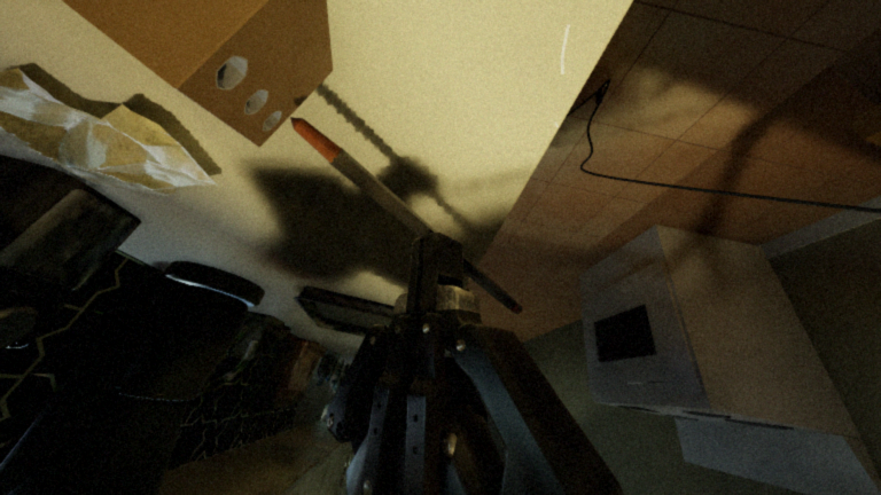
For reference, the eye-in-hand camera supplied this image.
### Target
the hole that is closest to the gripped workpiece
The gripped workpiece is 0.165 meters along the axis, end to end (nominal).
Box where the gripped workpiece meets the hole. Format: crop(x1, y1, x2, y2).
crop(210, 30, 380, 200)
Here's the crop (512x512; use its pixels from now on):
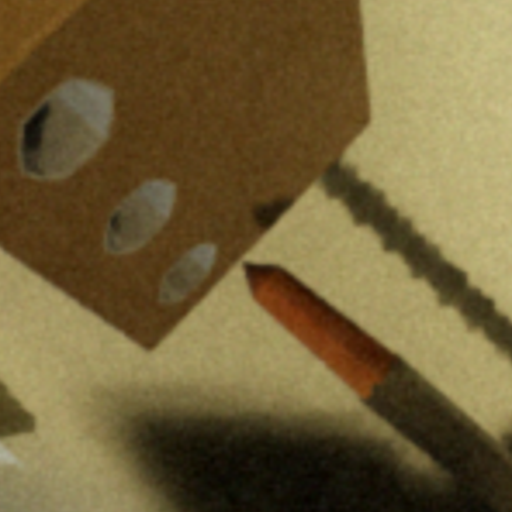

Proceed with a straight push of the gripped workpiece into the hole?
Not yet. Tilt the gripped workpiece's tail end 12.8 degrees toward the viewer, pivoting on its leading end. Shift the gripped workpiece 4 mm toward the bottom of the picture and 4 mm toward the viewer. Then guide it straight in.
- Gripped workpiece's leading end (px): [241, 261]
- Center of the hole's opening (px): [140, 217]
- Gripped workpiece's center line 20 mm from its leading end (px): [390, 387]
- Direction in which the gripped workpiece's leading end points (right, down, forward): [-0.64, -0.54, -0.55]
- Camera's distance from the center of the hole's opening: 11.2 cm
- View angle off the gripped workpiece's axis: 85.9 degrees
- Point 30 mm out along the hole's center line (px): [379, 419]

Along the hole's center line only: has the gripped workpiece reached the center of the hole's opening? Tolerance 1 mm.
No
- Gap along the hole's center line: 8 mm
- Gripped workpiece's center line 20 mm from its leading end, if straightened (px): [388, 389]
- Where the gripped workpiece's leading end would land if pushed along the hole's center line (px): [175, 204]
